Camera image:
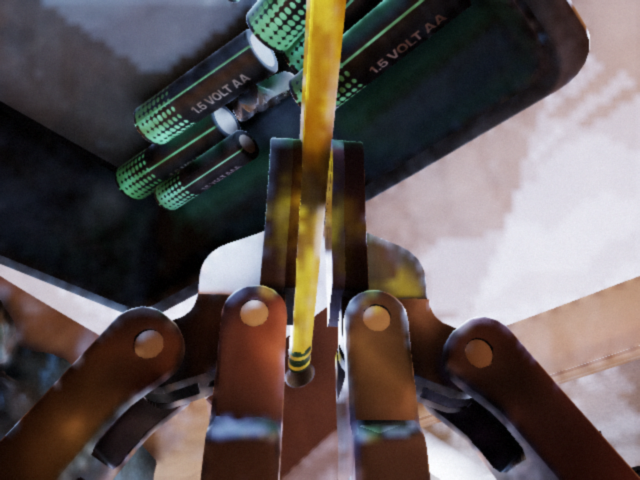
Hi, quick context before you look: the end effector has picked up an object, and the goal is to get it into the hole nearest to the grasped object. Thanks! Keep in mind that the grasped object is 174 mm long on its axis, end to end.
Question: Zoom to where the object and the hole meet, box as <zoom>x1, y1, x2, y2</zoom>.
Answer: <zoom>250, 310, 360, 420</zoom>
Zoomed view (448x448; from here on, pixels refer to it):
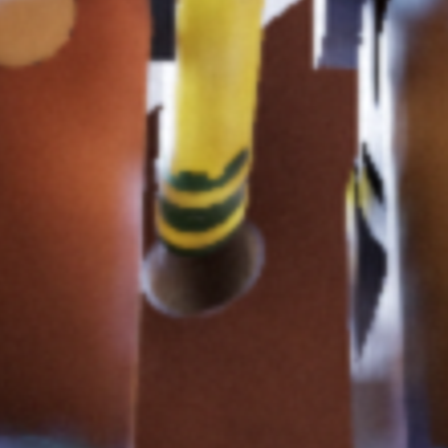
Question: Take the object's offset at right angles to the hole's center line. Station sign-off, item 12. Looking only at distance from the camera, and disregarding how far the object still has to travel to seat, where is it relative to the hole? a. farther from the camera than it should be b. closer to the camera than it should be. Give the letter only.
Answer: b
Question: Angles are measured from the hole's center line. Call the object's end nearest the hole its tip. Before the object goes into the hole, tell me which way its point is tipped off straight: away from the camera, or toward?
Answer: Away
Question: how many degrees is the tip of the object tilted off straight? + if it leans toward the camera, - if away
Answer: -3°
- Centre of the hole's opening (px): (203, 263)
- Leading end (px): (203, 227)
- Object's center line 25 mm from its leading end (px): (215, 65)
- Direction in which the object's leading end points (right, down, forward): [-0.06, 0.66, 0.75]
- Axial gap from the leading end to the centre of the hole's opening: 8.7 mm
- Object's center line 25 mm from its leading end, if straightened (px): (213, 53)
